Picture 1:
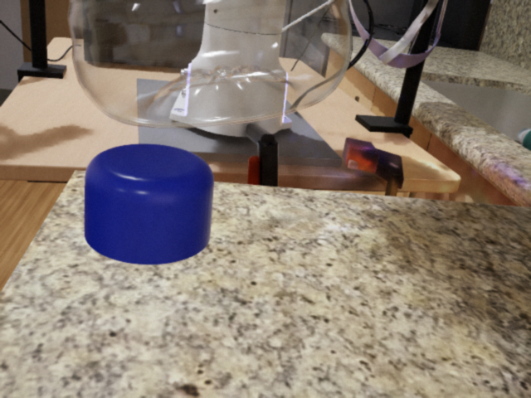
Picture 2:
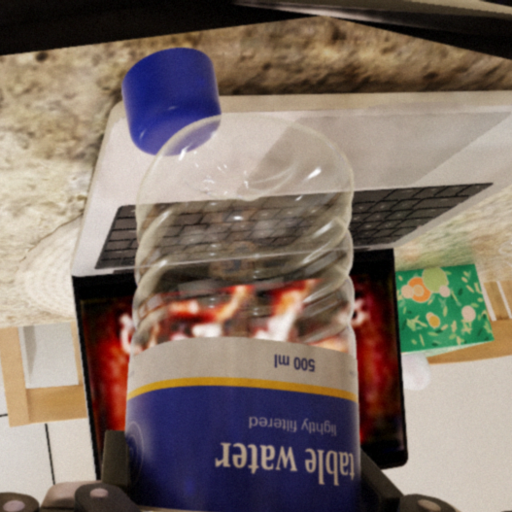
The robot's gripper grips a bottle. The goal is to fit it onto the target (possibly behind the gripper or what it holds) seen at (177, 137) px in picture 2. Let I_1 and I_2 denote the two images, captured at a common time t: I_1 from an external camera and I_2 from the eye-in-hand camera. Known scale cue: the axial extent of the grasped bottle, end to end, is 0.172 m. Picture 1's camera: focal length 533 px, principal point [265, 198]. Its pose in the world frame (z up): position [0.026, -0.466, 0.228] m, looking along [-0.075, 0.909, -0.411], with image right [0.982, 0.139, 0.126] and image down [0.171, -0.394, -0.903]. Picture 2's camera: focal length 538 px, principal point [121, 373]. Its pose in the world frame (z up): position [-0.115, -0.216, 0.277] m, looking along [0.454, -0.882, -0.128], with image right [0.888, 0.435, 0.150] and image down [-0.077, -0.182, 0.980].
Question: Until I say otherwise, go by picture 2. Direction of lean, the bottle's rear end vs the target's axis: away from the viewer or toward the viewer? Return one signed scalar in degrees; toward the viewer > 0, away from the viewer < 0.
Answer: +6.8

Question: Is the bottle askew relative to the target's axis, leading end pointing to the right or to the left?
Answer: right

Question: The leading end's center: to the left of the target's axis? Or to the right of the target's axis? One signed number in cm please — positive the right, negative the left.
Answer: +1.7

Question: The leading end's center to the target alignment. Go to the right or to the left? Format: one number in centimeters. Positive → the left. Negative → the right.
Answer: +1.7
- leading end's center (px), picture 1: [223, 100]
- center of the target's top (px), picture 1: [152, 159]
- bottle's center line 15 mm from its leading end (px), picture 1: [215, 37]
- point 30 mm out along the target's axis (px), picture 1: [157, 30]
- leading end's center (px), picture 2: [238, 164]
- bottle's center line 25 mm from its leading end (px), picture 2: [237, 237]
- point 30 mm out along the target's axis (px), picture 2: [192, 223]
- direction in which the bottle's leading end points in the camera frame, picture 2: [0.06, -0.98, 0.20]
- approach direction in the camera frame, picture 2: [-0.15, -0.98, 0.13]
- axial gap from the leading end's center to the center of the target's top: 1.4 cm
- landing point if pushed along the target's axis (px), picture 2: [230, 123]
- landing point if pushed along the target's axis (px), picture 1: [218, 154]
